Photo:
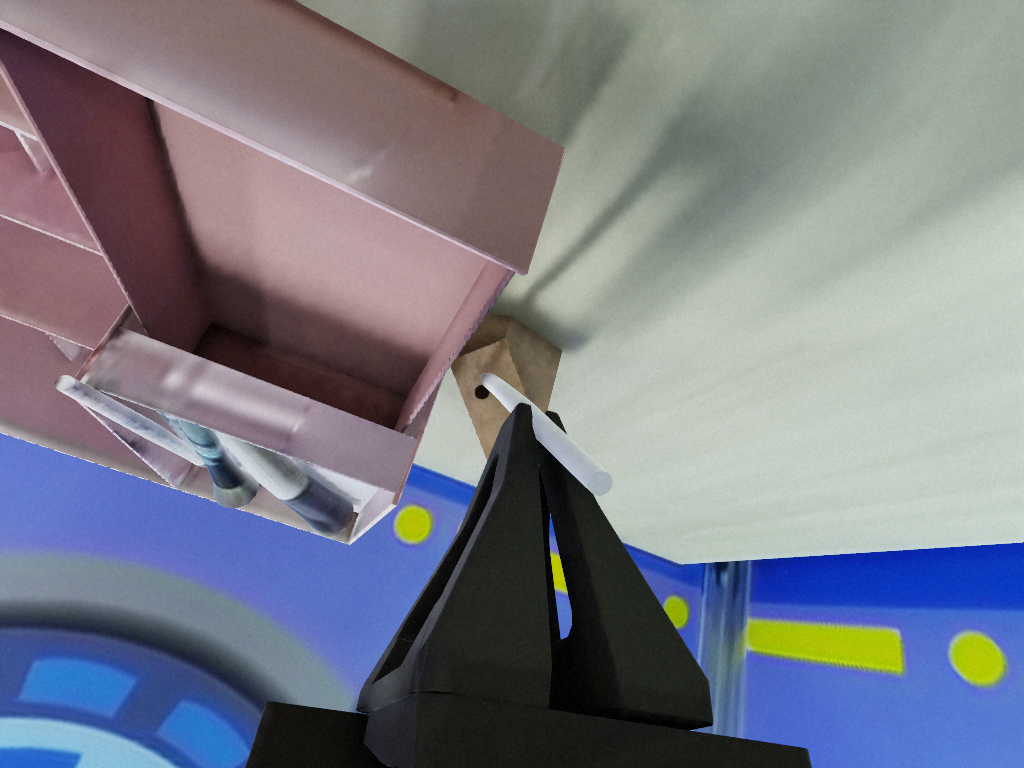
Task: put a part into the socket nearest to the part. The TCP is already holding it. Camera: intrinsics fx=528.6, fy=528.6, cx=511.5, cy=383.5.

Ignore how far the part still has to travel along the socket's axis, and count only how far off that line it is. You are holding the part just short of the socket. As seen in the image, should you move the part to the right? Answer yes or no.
No
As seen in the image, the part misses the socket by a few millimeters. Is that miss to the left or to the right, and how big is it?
To the right, 1.1 mm
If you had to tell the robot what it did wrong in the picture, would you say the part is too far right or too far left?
I'd say it's too far right.
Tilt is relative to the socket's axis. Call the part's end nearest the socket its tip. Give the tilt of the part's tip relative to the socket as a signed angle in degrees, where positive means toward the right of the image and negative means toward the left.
-9.6°
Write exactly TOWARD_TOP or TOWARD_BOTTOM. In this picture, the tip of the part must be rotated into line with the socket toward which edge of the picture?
TOWARD_BOTTOM
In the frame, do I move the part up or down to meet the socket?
down
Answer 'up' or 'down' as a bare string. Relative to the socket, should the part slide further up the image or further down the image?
down
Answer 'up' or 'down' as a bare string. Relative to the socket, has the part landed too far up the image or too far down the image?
up
